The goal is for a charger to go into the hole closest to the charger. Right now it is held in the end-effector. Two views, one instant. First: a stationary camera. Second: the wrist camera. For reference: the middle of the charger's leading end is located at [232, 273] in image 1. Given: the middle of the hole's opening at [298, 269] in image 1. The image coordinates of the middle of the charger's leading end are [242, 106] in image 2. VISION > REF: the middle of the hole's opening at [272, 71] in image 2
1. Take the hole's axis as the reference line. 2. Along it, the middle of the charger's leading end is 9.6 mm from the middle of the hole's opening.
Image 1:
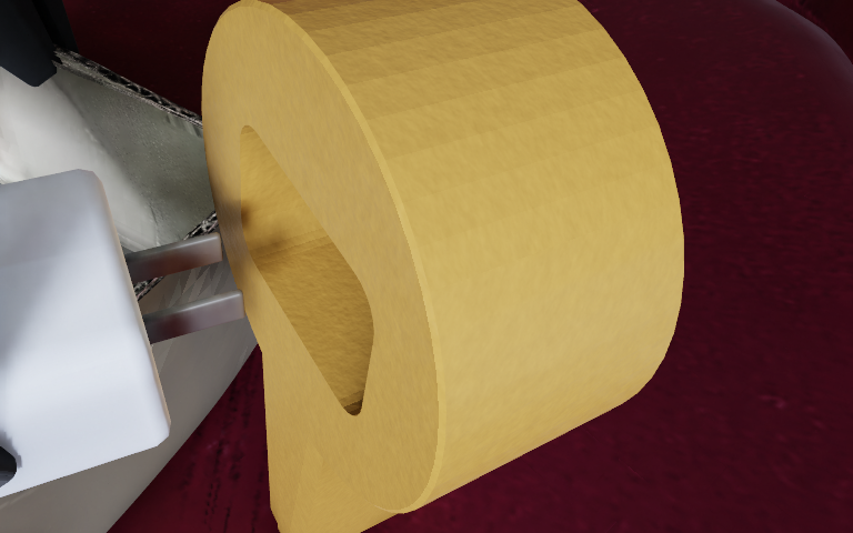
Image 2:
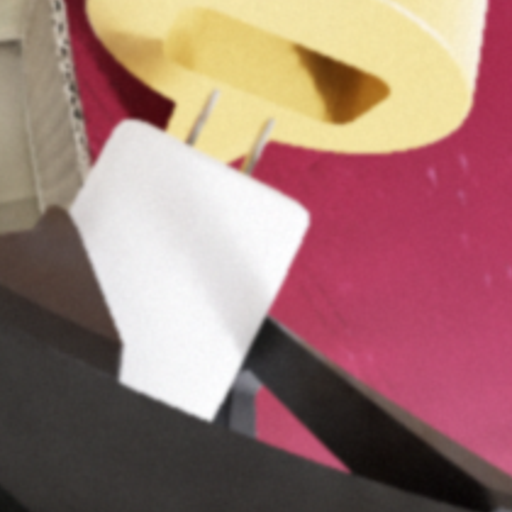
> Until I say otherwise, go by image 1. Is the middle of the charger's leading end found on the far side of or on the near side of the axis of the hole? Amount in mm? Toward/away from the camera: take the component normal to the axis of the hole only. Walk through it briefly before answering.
Image 1: leading end at [232, 273], hole at [298, 269]
Image 2: leading end at [242, 106], hole at [272, 71]
Let g be the gap along the axis, d the offset away from image 1's camera, and s the offset downward in image 1
s ≈ -2.6 mm
In image 1 it looks 10.0 mm out along the axis: 0.95 g + 0.32 d = 10.0
In image 2 it looks -3.7 mm across the axis (right is positive): -0.77 d + 0.63 s = -3.7
Solving: g = 9.6 mm, d = 2.7 mm
So: 2.7 mm to the far side

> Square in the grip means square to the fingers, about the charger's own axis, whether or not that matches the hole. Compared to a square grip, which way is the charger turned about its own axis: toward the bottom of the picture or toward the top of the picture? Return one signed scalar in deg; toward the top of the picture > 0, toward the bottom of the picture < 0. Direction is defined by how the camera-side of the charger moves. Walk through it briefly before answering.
Across its leading end, its midline runs from [220, 242] to [245, 306]
Square in the fingers, that would run from [219, 237] to [245, 311]
So it's rolled about 12° toward the top of the picture
So: +12

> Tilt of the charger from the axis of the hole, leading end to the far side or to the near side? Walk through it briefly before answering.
If it were straight, the charger would be seen about 76° from end-on
It's seen about 83° from end-on
Its back end leans 83 - 76 = 7° to the far side, so its leading end points to the near side
So: Near side

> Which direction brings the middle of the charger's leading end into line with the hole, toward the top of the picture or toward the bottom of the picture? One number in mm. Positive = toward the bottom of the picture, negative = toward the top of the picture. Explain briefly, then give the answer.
Leading end at [232, 273], hole at [298, 269]
Gap along the axis ≈ 9.6 mm
Pushed straight in, it lands at [288, 255]
Its miss has a component of 15.9 px toward the top of the picture
Scale that way ≈ 6.15 px/mm
Offset = 15.9 / 6.15 = 2.6 mm
So: +2.6

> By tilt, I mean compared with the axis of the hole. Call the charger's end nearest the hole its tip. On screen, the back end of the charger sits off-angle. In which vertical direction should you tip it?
Down

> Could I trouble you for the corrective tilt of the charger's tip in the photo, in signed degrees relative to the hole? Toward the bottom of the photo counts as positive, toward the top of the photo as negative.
-3°
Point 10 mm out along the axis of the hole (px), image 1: [239, 288]
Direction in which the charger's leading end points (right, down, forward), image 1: [0.90, -0.26, 0.34]
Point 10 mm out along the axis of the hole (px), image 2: [258, 114]
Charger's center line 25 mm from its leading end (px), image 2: [187, 216]
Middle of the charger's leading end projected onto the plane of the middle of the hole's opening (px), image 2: [255, 65]

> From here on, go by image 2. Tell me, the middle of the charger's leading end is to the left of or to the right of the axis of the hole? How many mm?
3.7 mm left
